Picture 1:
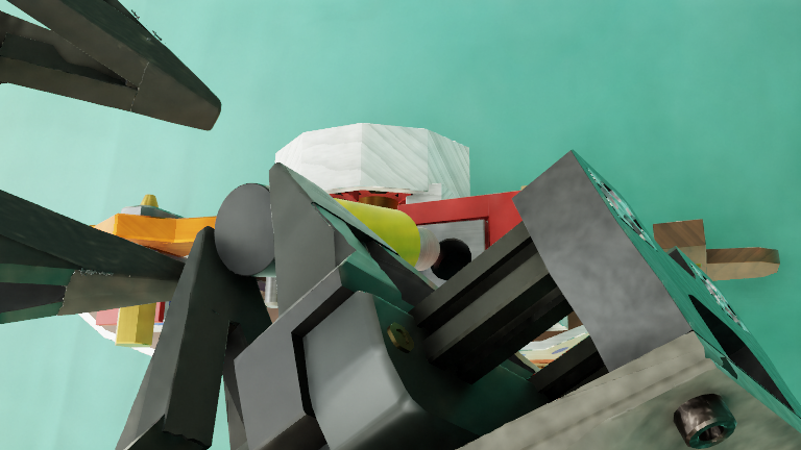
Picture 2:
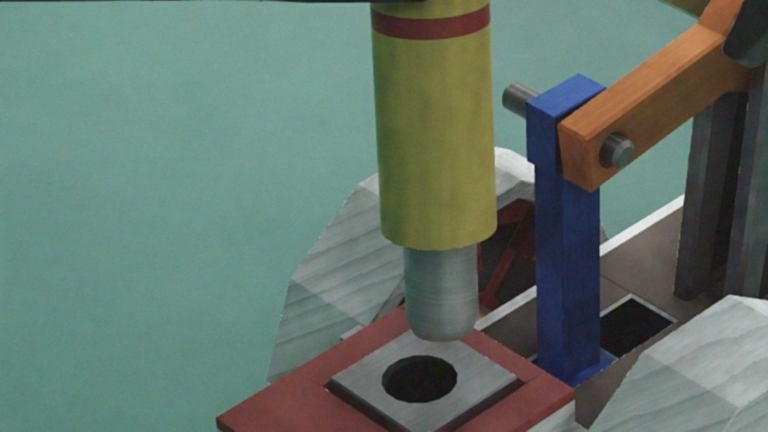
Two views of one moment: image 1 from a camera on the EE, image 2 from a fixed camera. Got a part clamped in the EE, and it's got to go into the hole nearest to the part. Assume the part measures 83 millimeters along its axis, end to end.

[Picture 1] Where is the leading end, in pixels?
[424, 249]
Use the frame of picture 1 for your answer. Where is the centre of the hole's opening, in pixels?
[450, 259]
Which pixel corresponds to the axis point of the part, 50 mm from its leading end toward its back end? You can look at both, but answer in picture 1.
[332, 238]
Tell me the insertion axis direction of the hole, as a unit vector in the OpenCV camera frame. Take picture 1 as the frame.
[0.38, 0.27, 0.88]
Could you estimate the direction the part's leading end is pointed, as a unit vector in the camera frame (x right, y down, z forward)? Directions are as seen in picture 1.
[0.53, 0.08, 0.85]
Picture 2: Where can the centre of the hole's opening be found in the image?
[419, 379]
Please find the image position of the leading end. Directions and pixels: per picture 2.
[442, 329]
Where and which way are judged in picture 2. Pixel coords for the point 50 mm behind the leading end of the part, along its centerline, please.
[433, 83]
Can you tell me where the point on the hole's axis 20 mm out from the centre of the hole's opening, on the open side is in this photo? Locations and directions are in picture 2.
[415, 296]
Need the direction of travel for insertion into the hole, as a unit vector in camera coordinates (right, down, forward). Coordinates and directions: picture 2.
[0.05, 0.81, 0.58]
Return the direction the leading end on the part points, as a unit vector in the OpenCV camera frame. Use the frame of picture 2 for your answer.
[0.04, 0.93, 0.37]
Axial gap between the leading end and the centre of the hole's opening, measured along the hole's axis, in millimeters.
9.7 mm
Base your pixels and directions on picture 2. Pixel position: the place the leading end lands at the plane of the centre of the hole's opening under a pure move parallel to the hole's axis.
[444, 369]
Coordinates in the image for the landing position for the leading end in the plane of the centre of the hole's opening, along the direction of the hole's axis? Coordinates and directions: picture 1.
[434, 256]
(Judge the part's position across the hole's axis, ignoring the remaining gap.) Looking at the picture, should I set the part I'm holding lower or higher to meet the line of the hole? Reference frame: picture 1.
lower
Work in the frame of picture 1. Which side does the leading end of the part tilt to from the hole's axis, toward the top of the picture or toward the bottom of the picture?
Up
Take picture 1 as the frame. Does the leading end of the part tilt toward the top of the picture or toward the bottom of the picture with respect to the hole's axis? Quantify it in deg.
Up, 10°
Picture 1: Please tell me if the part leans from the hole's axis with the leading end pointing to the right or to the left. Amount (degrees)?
Right, 10°
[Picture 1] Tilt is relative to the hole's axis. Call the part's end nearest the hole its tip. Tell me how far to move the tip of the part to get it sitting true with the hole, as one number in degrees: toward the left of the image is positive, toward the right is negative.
10°
